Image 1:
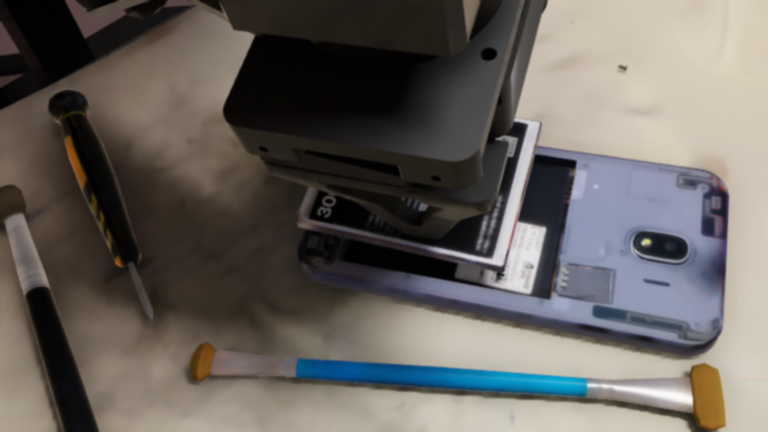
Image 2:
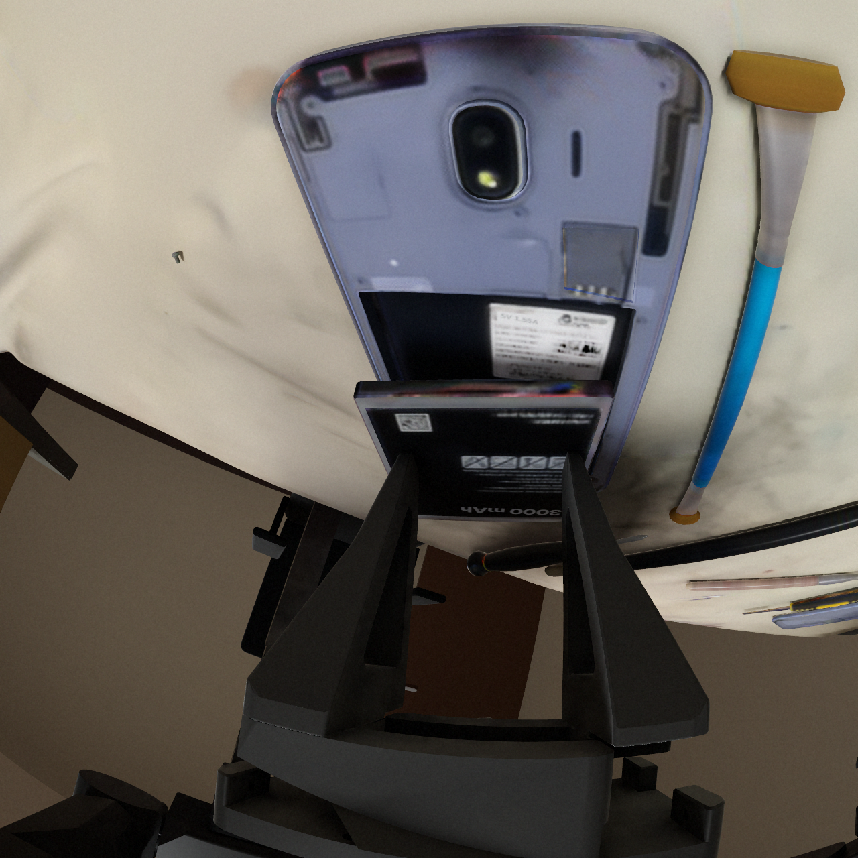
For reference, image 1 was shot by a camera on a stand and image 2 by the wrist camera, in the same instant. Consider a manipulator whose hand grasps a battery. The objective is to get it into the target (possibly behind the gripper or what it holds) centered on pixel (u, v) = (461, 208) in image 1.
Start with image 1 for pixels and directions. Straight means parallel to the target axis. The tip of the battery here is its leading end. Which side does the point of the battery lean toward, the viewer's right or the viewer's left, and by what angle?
The viewer's right, 2°
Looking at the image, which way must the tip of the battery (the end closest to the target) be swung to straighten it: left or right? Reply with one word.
left
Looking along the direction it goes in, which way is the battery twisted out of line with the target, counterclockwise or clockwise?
It's twisted 2° clockwise out of line.
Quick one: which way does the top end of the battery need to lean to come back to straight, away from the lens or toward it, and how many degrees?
Away from the lens, 9°
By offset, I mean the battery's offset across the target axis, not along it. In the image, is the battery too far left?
Yes
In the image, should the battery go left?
No
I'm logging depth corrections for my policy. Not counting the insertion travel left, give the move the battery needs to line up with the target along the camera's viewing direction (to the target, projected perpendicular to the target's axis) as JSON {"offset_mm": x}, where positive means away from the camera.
{"offset_mm": -7.1}
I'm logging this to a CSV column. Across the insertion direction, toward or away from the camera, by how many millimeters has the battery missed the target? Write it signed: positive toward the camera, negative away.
-7.1
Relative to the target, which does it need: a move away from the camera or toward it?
toward
